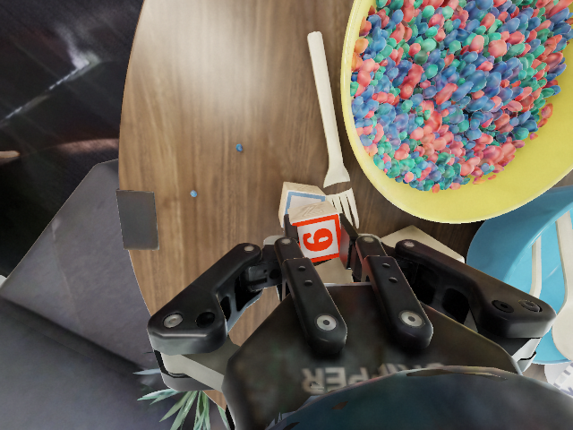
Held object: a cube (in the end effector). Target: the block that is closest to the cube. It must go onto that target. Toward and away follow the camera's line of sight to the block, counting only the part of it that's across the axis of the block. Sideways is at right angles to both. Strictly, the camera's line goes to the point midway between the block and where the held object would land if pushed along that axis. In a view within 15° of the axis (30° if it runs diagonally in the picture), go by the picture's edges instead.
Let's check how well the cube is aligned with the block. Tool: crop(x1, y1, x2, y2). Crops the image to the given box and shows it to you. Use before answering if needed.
crop(270, 170, 370, 270)
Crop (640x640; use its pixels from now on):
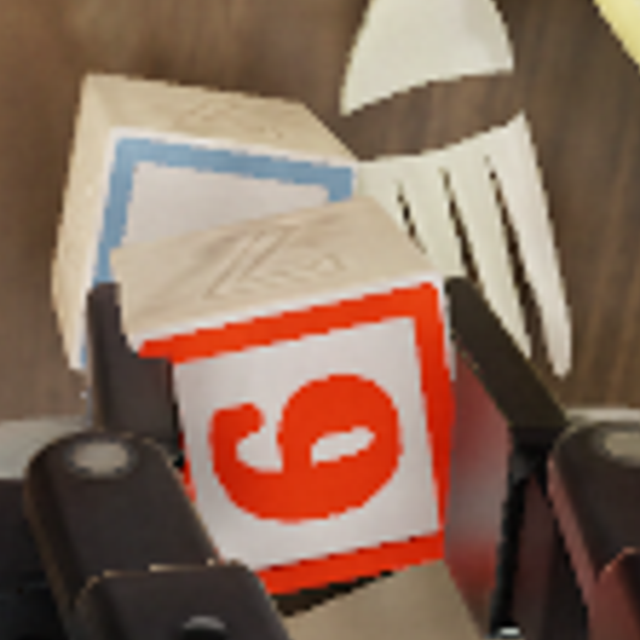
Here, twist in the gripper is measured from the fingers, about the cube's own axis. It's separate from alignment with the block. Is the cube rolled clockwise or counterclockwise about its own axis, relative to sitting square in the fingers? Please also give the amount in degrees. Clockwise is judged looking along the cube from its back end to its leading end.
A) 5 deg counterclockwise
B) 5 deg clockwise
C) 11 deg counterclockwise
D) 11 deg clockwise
C
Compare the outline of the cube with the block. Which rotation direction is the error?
Counterclockwise
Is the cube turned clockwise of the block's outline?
No.
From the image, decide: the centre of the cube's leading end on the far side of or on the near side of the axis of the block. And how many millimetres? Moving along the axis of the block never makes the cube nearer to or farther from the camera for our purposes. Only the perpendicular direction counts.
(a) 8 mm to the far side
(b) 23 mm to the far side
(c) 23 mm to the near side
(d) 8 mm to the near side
a
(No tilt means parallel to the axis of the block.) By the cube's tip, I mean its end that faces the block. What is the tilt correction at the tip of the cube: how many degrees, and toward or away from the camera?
4° toward the camera
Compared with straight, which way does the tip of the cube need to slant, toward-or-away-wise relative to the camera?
Toward the camera
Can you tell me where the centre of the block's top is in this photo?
(216, 270)
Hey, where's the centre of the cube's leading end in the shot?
(261, 345)
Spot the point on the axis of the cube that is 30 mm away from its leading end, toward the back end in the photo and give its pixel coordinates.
(310, 450)
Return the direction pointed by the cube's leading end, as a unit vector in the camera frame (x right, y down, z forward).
[-0.06, -0.30, 0.95]
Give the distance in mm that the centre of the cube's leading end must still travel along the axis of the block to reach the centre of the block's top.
8 mm
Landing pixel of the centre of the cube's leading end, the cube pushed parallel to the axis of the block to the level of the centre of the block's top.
(247, 321)
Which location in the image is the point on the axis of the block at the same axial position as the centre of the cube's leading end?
(229, 293)
